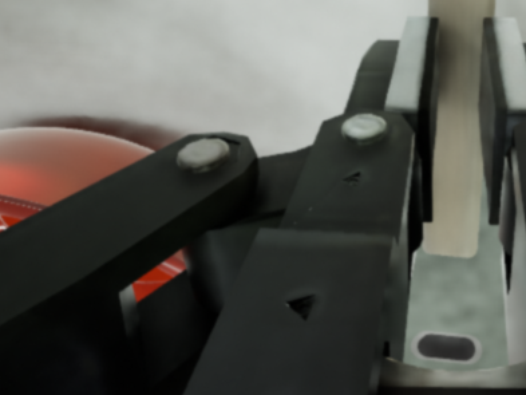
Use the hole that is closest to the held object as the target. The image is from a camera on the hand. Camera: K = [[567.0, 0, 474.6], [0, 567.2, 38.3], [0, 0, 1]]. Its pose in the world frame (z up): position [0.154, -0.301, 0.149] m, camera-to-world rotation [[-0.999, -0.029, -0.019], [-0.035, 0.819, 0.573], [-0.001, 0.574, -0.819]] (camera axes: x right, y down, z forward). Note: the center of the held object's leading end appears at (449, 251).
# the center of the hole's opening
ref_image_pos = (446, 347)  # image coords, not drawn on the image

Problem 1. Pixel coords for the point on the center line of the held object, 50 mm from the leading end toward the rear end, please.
(456, 90)
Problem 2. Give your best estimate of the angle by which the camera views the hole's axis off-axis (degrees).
26 degrees
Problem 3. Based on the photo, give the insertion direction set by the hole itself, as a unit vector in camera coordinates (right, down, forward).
[-0.04, 0.82, 0.57]
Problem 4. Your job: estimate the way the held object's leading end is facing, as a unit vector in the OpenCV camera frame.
[-0.05, 0.87, 0.50]
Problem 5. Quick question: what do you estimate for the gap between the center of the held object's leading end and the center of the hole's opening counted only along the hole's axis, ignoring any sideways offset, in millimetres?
21.3 mm
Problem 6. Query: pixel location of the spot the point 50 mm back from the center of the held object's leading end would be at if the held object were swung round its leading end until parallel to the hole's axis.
(451, 104)
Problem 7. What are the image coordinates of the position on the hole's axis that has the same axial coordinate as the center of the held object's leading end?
(447, 301)
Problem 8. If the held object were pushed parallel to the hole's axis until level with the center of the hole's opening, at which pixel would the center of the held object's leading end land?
(448, 297)
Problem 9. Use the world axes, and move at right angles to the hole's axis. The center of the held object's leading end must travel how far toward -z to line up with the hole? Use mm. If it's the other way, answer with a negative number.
-13.5
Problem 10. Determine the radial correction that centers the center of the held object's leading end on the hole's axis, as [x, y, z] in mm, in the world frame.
[0.0, 0.0, 13.5]
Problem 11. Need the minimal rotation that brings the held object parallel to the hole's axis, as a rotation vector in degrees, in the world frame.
[-5, 0, 1]
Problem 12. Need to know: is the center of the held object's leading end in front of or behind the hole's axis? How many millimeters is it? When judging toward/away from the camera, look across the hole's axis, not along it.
Behind, 13.5 mm
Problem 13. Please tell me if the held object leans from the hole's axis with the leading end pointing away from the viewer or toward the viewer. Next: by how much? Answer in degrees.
Toward, 5 degrees
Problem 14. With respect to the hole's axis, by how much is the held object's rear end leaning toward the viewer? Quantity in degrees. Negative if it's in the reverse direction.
-5
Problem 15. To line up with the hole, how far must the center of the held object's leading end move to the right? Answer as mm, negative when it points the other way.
-0.4
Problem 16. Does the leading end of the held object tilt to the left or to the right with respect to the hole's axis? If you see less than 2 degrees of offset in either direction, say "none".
none
